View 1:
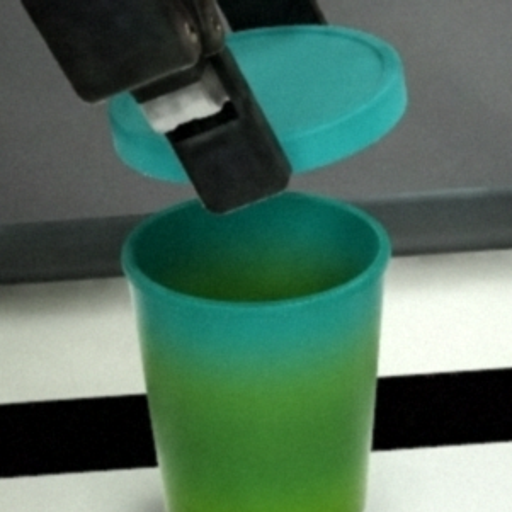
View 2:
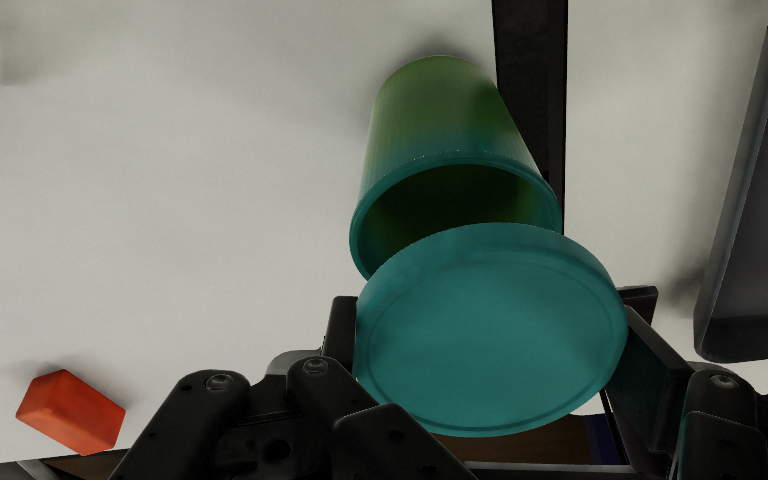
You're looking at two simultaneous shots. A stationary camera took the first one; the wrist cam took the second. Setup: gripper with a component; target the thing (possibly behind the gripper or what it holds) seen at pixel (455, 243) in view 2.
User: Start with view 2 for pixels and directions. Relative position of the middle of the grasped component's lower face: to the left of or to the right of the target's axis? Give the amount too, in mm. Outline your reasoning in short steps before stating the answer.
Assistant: Leading end at (482, 329), target at (455, 243)
Gap along the axis ≈ 32.2 mm
Pushed straight on, it lands at (468, 247)
Its miss has a component of 12.6 px to the right
Scale that way ≈ 3.21 px/mm
Offset = 12.6 / 3.21 = 3.9 mm
Final answer: 3.9 mm right

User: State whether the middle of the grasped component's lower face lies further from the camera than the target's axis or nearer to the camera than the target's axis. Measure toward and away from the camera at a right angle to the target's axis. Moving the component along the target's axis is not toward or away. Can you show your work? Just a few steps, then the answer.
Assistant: View 2: leading end at (482, 329), target at (455, 243)
View 1: leading end at (261, 119), target at (256, 245)
Let g be the gap along the axis, d the offset away from view 2's camera, and s the offset to the right in view 2
s ≈ 3.9 mm
In view 2 it looks 24.6 mm out along the axis: 0.71 g + 0.71 d - 0.01 s = 24.6
In view 1 it looks 2.3 mm across the axis (right is positive): 1.0 d - 0.07 s = 2.3
Solving: g = 32.1 mm, d = 2.6 mm
Final answer: Further

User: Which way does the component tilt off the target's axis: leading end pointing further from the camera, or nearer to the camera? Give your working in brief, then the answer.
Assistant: Leading end at (482, 329)
10 mm back along its center line: (488, 357)
If it were straight, that would be at (488, 360)
The difference has a component of 2.8 px nearer to the camera
At about 2.15 px/mm, that's 2.8 / 2.15 = 1.3 mm
Its tail end leans asin(1.3 / 10) = 7° that way, so its leading end points further from the camera
Final answer: Further
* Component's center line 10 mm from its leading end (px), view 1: (254, 82)
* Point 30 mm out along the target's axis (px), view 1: (252, 134)
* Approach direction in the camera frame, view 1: [-0.01, 0.89, 0.46]
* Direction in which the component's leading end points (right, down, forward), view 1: [0.12, 0.88, 0.46]
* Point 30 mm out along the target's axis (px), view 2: (466, 319)
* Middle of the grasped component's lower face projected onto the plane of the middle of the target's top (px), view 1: (265, 237)

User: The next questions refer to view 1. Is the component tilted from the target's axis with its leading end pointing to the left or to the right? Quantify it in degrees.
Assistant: 8° right

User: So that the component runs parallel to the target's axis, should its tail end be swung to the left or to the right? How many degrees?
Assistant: 8° right

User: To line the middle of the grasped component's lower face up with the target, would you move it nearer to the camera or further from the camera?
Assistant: Nearer

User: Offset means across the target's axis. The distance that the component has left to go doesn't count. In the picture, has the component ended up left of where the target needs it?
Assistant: No
